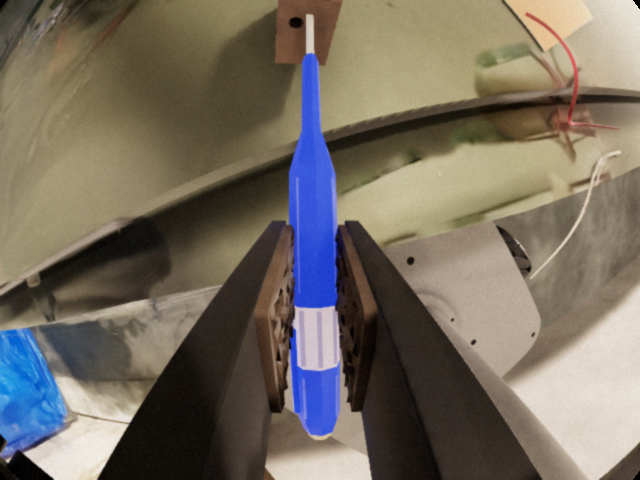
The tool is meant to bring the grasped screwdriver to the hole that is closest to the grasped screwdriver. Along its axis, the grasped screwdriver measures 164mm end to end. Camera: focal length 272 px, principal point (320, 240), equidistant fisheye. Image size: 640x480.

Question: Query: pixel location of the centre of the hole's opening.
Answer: (295, 22)

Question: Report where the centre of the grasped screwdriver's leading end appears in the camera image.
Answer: (309, 14)

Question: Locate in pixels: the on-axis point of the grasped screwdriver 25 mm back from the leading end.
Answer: (310, 53)

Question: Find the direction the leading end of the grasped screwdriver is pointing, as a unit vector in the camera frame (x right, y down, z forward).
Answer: [-0.03, -1.00, 0.06]

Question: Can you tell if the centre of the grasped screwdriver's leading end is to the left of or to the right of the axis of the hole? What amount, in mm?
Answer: 6.0 mm right

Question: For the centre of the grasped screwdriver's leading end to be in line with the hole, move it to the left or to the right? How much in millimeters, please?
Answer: 6.0 mm left

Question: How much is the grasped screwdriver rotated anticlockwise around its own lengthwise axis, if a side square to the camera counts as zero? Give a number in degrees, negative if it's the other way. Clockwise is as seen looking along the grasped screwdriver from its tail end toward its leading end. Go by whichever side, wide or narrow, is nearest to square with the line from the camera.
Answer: -8

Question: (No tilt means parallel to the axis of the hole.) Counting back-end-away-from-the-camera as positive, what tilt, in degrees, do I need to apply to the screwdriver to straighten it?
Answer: -6 degrees

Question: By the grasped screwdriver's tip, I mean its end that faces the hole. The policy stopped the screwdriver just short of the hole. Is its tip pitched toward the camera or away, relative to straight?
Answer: Its tip is pitched toward the camera.

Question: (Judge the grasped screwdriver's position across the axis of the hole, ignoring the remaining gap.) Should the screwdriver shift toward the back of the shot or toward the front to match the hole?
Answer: Toward the back

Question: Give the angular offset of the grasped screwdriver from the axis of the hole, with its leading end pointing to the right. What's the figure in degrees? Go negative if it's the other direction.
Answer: 0
